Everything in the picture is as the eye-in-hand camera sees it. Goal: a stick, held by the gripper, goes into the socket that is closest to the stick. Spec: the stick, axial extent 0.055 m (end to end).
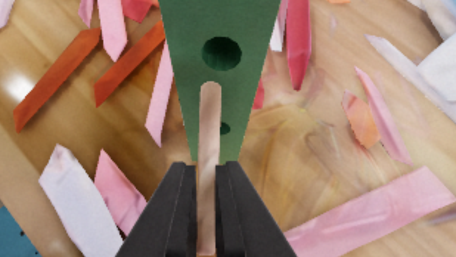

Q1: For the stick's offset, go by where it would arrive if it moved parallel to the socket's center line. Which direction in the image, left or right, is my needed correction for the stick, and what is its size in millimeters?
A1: Right, 2 mm

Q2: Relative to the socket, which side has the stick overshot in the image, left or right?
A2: Left

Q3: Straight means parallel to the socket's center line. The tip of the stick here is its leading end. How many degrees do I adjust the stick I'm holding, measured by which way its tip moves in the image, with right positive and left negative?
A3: 6.2°

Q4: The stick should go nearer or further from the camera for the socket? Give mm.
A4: Nearer, 4 mm.

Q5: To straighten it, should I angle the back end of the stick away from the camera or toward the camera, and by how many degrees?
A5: Toward the camera, 12.6 degrees

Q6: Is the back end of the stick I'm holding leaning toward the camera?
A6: No.
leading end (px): (211, 86)
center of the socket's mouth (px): (221, 55)
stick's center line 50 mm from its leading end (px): (205, 238)
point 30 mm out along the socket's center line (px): (208, 141)
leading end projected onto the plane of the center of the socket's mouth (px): (214, 64)
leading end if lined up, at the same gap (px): (218, 77)
